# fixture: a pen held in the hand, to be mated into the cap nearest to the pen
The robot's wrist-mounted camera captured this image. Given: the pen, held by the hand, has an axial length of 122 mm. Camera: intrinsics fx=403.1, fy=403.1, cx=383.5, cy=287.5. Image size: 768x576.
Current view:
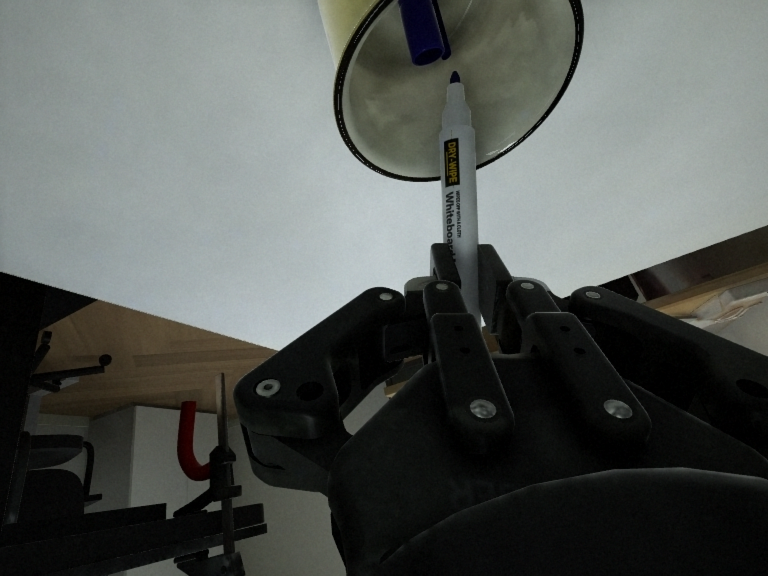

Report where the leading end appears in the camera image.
(454, 71)
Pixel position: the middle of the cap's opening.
(428, 56)
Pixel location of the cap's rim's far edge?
(430, 62)
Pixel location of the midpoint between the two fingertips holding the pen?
(459, 264)
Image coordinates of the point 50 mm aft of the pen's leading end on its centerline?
(458, 181)
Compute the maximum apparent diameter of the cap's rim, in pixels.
30 px
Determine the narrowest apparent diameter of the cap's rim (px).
13 px
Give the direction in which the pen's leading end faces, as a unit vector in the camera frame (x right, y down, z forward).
[-0.02, -1.00, 0.09]
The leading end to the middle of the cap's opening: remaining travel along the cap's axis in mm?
13 mm
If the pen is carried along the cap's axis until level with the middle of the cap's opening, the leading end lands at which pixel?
(447, 41)
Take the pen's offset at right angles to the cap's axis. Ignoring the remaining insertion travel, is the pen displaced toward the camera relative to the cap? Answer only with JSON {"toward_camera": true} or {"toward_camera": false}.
{"toward_camera": true}
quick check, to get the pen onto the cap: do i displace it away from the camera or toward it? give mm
away from the camera, 7 mm
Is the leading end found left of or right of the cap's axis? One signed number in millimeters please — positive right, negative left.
+10
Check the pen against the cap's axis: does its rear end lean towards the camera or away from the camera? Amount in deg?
towards, 12 degrees
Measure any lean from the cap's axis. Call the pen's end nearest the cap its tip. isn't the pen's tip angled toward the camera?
no
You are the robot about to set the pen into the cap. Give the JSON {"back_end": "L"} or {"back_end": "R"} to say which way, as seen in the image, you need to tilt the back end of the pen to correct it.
{"back_end": "R"}
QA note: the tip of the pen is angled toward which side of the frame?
Right
